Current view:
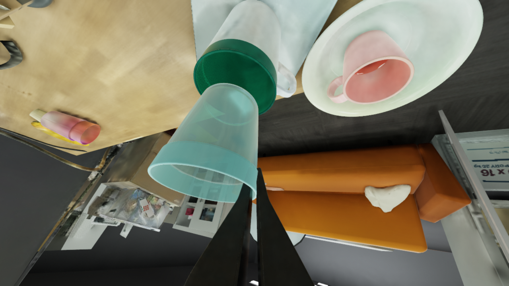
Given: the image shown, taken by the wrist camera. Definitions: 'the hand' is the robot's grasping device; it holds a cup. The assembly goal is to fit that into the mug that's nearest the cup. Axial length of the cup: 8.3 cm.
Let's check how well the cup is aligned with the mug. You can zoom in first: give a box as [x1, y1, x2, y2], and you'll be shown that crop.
[130, 10, 400, 280]
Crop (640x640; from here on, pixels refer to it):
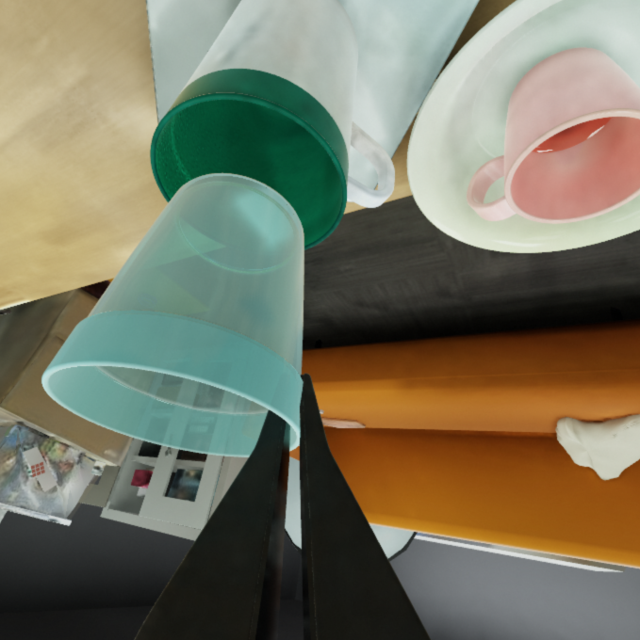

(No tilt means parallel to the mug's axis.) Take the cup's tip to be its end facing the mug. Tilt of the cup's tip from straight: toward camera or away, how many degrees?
Away, 4°

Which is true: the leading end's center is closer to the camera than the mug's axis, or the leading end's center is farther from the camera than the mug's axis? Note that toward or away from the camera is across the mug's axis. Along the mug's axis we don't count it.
farther

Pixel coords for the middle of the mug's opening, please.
[248, 192]

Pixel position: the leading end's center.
[238, 228]

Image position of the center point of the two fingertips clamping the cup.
[296, 386]

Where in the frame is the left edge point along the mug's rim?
[153, 156]

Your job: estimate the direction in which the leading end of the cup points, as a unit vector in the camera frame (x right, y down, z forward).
[0.14, -0.82, 0.55]

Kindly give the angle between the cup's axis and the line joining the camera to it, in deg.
46

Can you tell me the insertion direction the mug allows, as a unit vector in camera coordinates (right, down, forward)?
[0.17, -0.86, 0.49]

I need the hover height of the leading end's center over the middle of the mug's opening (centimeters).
0.3

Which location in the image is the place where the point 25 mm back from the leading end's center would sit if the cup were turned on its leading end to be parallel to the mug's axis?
[223, 276]

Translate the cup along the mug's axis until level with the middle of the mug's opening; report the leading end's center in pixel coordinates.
[240, 222]

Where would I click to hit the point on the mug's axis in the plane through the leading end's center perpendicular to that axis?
[246, 198]
